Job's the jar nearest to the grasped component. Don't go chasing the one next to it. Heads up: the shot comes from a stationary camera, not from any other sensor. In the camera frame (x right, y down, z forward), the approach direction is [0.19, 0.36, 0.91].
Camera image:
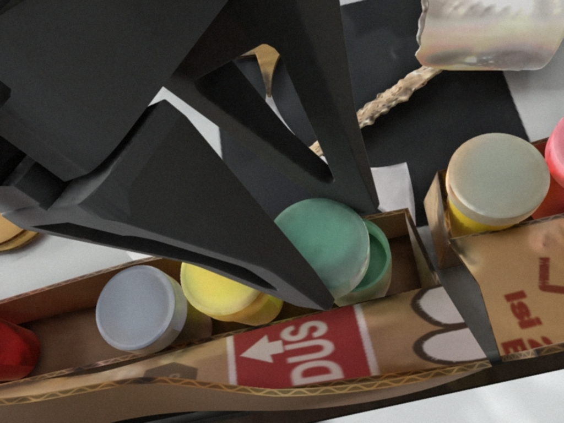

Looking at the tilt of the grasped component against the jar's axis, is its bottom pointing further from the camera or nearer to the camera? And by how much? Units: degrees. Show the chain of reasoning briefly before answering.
Bottom at [319, 254]
10 mm back along its center line: [315, 240]
If it were straight, that would be at [314, 244]
The difference has a component of 4.4 px further from the camera
At about 3.28 px/mm, that's 4.4 / 3.28 = 1.3 mm
Its top leans asin(1.3 / 10) = 7° that way, so its bottom points nearer to the camera
Answer: 7° nearer
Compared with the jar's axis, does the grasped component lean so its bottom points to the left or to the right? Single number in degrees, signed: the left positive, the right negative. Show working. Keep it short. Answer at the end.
Bottom at [319, 254]
10 mm back along its center line: [315, 240]
If it were straight, that would be at [314, 244]
The difference has a component of 2.2 px to the right
At about 3.47 px/mm, that's 2.2 / 3.47 = 0.6 mm
Its top leans asin(0.6 / 10) = 3° that way, so its bottom points to the left
Answer: 3
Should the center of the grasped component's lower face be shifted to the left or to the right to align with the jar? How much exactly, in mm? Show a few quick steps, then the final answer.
Bottom at [319, 254], jar at [350, 253]
Gap along the axis ≈ 8.5 mm
Pushed straight on, it lands at [322, 262]
Its miss has a component of 29.2 px to the left
Scale that way ≈ 3.13 px/mm
Offset = 29.2 / 3.13 = 9.3 mm
Answer: 9.3 mm right
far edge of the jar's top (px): [338, 218]
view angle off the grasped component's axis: 26°
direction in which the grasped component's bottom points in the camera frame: [0.16, 0.50, 0.85]
